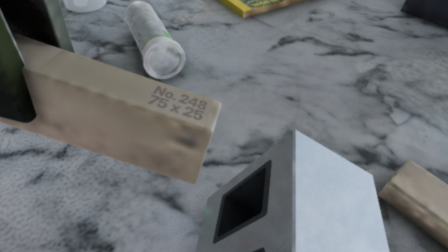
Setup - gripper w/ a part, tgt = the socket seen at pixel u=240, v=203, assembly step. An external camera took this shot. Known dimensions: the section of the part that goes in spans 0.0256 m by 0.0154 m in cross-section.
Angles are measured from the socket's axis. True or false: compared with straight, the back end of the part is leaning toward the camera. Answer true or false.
false

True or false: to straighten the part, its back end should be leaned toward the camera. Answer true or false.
true

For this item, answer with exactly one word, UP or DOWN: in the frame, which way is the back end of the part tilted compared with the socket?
DOWN

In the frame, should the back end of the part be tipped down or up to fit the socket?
up

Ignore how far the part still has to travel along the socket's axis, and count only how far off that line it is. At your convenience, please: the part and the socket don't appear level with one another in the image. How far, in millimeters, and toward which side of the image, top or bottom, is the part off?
Toward the top, 13 mm
